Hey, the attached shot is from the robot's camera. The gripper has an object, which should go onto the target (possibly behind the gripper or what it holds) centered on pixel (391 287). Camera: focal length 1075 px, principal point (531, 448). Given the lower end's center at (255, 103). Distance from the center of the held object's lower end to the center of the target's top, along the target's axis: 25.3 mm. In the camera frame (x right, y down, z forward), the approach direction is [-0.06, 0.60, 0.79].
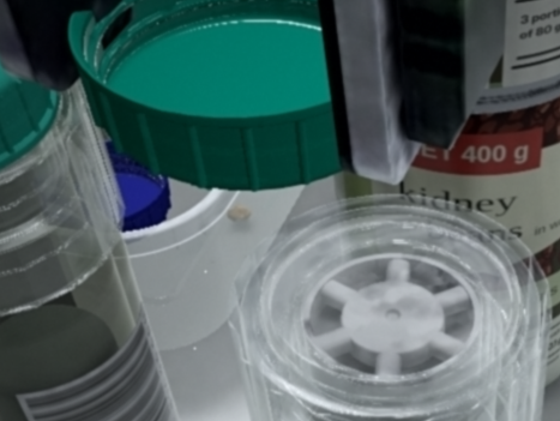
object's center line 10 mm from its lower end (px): (246, 31)
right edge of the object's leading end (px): (409, 97)
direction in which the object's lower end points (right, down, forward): [-0.08, 0.62, 0.78]
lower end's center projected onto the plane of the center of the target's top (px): (280, 250)

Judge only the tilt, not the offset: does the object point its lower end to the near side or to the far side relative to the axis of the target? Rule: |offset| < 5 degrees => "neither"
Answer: neither

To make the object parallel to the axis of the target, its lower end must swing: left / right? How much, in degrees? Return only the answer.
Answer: 1.2 degrees right

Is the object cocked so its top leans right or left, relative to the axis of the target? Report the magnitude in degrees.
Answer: 1.2 degrees right

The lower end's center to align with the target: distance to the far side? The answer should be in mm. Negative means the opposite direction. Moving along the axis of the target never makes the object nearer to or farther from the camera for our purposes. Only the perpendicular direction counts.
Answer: -9.6

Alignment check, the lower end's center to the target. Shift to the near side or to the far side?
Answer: near side
